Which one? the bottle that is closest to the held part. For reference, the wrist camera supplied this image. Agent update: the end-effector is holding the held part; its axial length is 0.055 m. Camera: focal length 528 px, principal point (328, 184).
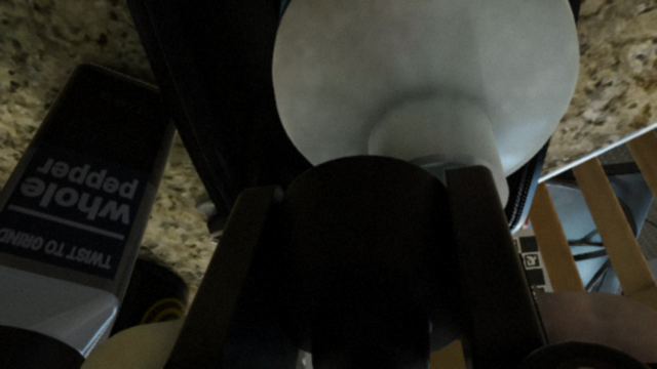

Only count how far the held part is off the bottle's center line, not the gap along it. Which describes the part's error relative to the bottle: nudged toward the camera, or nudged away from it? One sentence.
It's nudged toward the camera.
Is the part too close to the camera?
Yes.
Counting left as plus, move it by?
-12.4 mm
